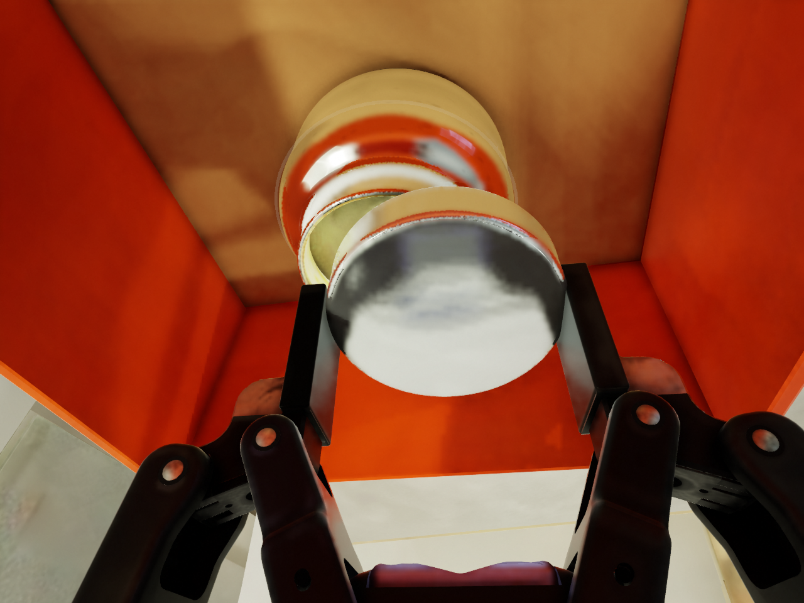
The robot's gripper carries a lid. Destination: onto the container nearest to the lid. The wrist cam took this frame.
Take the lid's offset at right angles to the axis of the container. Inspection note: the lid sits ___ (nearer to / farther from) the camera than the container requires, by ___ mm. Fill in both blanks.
Nearer to, 5.1 mm
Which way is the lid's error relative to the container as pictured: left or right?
Right
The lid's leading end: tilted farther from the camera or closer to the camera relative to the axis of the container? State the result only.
Farther
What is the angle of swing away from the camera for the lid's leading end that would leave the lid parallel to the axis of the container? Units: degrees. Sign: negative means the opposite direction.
-6
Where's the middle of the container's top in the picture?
x=391, y=272
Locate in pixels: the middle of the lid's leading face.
x=443, y=289
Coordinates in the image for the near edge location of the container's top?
x=389, y=189
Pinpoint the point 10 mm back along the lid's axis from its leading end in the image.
x=444, y=312
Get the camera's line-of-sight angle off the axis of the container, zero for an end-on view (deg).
42°
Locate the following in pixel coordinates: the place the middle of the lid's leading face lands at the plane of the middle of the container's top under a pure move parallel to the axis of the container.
x=443, y=261
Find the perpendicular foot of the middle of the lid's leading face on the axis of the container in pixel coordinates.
x=388, y=300
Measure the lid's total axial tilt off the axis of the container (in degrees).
6°
